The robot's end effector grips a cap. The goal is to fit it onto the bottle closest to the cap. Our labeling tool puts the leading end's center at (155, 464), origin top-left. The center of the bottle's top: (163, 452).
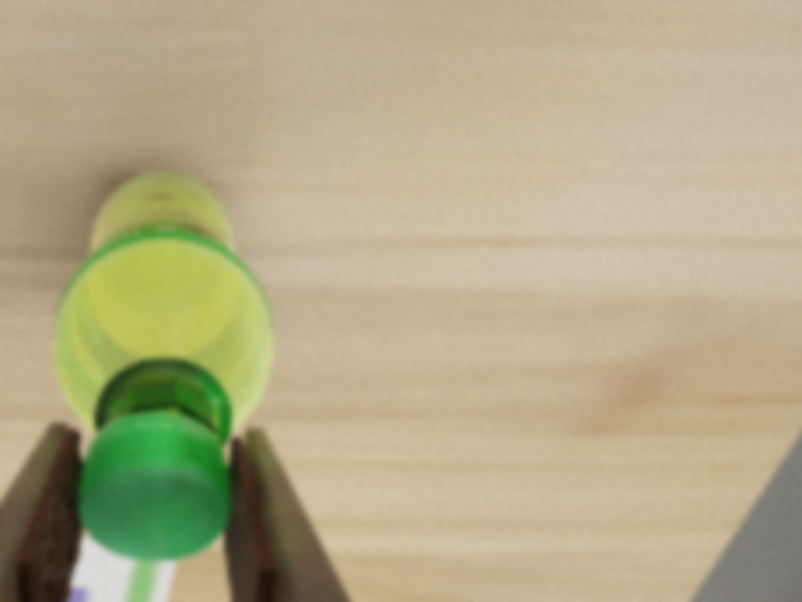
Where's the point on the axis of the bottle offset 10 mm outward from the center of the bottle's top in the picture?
(163, 477)
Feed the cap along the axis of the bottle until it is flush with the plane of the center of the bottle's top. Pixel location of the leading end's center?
(155, 451)
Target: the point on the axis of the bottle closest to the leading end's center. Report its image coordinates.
(163, 465)
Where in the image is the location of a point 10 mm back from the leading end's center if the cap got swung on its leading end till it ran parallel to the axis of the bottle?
(154, 491)
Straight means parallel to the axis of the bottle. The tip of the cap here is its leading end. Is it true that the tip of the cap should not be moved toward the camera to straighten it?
Yes
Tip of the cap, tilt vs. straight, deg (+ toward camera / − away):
13°
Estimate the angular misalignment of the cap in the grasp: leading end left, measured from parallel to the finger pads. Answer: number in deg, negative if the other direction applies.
1
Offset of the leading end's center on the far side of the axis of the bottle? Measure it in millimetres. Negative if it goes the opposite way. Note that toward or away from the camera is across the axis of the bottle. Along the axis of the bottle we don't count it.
-0.2
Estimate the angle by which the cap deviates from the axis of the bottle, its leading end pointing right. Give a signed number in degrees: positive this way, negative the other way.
1
